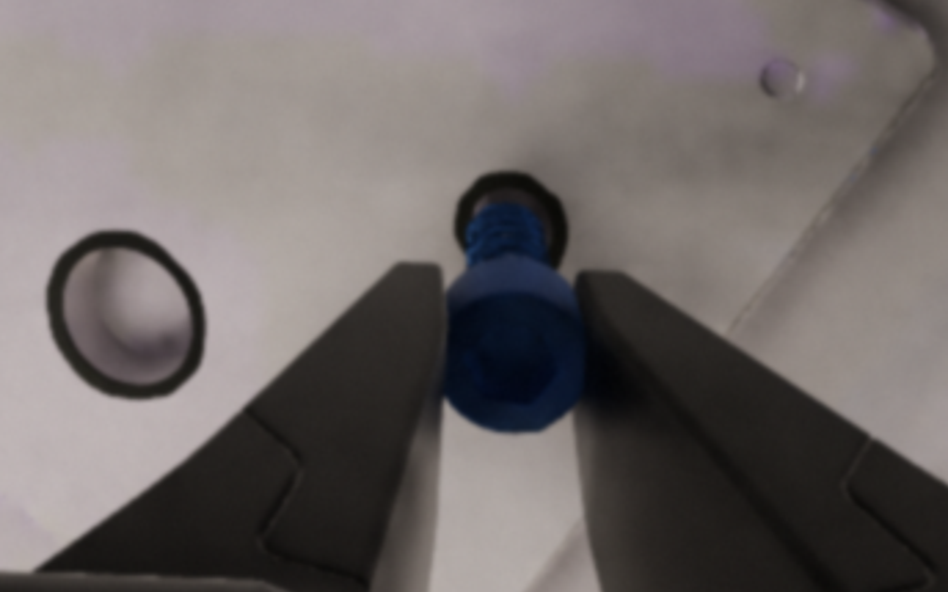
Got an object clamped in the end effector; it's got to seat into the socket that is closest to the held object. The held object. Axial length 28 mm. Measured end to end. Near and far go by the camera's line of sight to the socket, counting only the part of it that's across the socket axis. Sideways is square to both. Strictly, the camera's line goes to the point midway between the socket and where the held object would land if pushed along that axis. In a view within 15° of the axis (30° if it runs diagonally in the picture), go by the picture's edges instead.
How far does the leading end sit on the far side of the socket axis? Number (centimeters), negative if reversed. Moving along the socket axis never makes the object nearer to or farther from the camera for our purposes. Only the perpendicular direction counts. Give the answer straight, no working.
0.02
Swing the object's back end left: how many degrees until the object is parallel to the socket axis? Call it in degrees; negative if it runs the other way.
12
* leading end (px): (505, 237)
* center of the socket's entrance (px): (510, 229)
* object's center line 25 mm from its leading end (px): (512, 349)
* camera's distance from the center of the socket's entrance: 12.9 cm
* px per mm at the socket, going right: 9.6
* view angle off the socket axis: 23 degrees
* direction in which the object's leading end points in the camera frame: [0.07, -0.20, 0.98]
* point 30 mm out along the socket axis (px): (437, 354)
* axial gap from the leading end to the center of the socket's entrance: 0.20 cm
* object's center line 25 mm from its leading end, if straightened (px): (445, 341)
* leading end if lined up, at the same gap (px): (506, 235)
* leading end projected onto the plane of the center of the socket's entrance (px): (509, 231)
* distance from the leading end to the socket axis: 0.02 cm
